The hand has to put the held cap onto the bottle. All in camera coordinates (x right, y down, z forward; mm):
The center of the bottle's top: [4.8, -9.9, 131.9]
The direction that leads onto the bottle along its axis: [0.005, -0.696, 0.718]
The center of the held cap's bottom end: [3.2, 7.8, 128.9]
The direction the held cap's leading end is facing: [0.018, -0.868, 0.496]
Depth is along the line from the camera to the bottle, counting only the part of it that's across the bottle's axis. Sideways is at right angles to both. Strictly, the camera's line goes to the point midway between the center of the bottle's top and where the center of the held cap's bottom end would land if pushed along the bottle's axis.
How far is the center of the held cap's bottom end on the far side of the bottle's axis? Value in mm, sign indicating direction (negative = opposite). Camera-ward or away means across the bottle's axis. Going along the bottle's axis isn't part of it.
+10.6
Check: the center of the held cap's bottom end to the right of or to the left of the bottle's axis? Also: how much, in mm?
left, 1.9 mm
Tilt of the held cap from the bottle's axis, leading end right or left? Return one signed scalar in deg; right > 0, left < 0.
+1
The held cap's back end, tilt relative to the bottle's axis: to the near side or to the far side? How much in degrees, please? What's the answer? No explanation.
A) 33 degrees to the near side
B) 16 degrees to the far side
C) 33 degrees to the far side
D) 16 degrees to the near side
B
